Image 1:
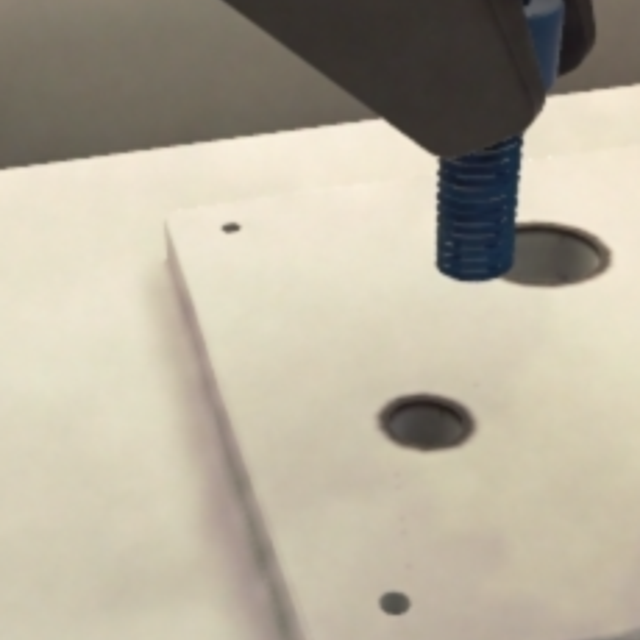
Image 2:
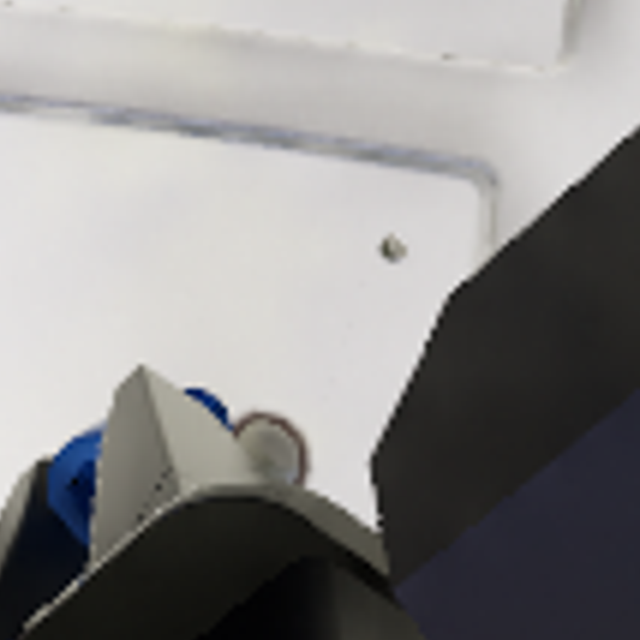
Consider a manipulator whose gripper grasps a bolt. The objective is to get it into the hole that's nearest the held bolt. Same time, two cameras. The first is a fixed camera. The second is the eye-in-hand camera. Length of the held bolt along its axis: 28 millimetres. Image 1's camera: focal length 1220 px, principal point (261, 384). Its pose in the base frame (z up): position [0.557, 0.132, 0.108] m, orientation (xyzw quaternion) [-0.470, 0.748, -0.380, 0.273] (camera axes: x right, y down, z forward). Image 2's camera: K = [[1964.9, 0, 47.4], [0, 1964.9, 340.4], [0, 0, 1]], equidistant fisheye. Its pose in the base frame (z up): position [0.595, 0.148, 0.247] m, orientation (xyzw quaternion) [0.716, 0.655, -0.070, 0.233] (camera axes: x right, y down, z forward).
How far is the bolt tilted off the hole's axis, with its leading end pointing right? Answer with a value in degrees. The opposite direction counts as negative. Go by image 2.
1
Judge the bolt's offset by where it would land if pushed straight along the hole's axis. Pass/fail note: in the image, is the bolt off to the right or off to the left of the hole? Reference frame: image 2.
Off to the right
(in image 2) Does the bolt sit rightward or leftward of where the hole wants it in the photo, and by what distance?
Rightward, 1.1 mm
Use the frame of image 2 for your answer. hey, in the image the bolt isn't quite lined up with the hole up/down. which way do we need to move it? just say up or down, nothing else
down
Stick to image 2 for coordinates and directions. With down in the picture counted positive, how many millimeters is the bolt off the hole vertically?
-14.0 mm
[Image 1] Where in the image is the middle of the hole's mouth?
(425, 421)
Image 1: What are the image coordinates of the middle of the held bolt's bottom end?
(474, 265)
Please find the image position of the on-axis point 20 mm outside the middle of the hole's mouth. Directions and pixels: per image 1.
(430, 285)
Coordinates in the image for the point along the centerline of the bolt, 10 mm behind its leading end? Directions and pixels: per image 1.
(480, 178)
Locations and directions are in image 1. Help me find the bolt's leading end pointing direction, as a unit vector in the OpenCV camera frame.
[0.04, 0.82, 0.58]
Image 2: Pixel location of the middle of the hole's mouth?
(266, 457)
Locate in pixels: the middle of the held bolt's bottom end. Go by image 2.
(199, 420)
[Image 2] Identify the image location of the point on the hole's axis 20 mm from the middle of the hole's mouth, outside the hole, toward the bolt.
(215, 506)
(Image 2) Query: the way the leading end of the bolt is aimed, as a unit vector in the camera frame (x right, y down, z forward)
[0.42, -0.22, 0.88]
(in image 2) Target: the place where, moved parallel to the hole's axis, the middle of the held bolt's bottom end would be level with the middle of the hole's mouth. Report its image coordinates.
(278, 354)
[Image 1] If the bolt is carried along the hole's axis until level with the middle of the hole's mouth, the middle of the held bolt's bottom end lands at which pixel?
(461, 489)
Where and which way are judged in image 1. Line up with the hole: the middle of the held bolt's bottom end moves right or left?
left
